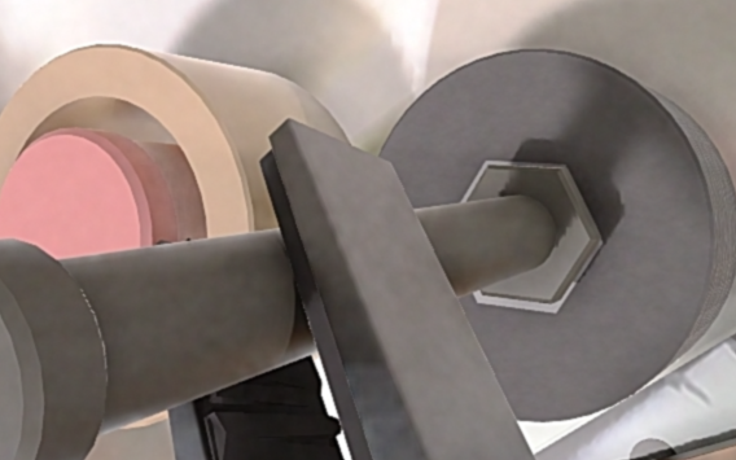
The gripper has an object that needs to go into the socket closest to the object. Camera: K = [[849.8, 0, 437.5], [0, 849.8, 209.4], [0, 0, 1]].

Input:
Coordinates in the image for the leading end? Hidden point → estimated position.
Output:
(529,231)
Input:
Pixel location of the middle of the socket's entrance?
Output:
(520,235)
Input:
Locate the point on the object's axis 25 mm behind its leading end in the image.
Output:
(488,240)
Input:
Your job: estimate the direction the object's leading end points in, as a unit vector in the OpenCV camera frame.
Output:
[0.43, -0.05, 0.90]
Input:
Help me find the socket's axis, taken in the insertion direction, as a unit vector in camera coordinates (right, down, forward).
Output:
[0.45, 0.00, 0.89]
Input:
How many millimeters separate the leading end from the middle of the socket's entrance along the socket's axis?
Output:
7 mm
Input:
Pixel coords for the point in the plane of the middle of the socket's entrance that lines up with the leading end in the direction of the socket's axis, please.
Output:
(539,230)
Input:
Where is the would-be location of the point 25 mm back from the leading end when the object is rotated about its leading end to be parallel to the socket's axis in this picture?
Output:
(485,234)
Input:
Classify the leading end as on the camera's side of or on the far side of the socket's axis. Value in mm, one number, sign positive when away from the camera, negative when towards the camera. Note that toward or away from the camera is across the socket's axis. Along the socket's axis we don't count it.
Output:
-5
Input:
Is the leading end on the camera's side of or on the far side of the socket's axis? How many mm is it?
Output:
5 mm to the camera's side
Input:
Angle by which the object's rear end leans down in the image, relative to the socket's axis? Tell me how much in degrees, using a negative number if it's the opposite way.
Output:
3
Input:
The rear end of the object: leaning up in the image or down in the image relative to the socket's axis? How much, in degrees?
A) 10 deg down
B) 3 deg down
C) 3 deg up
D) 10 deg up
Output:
B
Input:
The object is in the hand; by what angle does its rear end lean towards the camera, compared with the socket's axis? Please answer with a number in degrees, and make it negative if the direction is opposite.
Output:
1
